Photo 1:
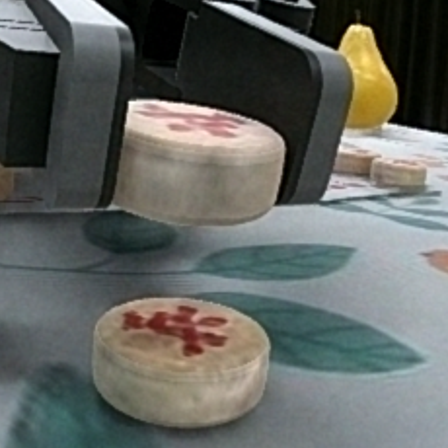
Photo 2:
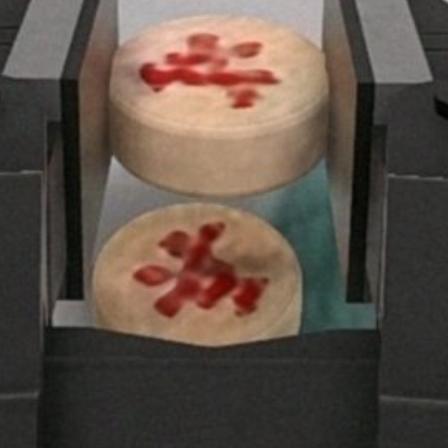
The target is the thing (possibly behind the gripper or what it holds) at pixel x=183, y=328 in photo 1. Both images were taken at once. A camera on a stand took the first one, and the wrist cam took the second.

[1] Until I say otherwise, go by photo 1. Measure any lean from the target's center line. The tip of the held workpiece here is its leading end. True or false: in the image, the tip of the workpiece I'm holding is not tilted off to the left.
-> False

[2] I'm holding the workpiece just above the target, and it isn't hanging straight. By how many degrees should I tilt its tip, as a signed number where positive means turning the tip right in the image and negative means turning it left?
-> 3.4°

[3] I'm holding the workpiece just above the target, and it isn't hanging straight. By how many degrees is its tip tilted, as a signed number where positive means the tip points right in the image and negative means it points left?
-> -3.4°

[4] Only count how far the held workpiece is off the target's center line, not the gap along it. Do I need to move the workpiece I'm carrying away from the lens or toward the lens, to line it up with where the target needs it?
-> I need to move it away from the lens.

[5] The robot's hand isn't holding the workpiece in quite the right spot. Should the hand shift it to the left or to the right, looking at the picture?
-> It should shift it to the right.

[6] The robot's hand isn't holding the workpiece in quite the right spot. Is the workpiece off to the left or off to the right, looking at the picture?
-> It's off to the left.

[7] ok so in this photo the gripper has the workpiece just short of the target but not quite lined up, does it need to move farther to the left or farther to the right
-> farther to the right

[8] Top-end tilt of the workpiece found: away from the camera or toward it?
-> The top end is tilted 6.6° toward the camera.

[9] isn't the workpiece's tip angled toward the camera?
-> no
